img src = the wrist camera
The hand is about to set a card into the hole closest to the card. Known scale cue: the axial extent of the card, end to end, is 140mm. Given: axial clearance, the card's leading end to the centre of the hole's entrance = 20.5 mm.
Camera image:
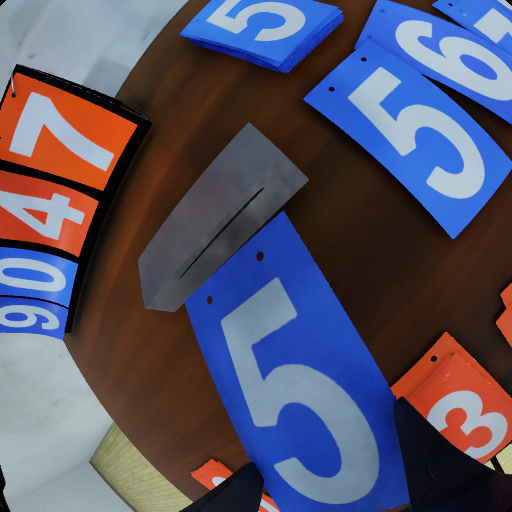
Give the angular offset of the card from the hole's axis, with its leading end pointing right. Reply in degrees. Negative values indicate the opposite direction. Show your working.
Leading end at x=225, y=261
50 mm back along its center line: x=267, y=351
If it were straight, that would be at x=264, y=351
The difference has a component of 3.3 px right
At about 2.37 px/mm, that's 3.3 / 2.37 = 1.4 mm
Its back end leans asin(1.4 / 50) = 2° that way, so its leading end points left
=> -2
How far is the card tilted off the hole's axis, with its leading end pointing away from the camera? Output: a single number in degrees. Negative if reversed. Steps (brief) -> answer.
Leading end at x=225, y=261
50 mm back along its center line: x=267, y=351
If it were straight, that would be at x=264, y=351
The difference has a component of 1.7 px away from the camera
At about 0.52 px/mm, that's 1.7 / 0.52 = 3.3 mm
Its back end leans asin(3.3 / 50) = 4° that way, so its leading end points toward the camera
=> -4
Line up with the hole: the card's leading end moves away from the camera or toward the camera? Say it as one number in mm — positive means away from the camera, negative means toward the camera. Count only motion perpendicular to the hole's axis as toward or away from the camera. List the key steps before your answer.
Leading end at x=225, y=261, hole at x=215, y=237
Gap along the axis ≈ 20.5 mm
Pushed straight in, it lands at x=213, y=234
Its miss has a component of 4.0 px toward the camera
Scale that way ≈ 1.18 px/mm
Offset = 4.0 / 1.18 = 3.4 mm
=> 3.4
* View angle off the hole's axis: 48°
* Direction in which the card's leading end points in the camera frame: [-0.42, -0.76, 0.50]
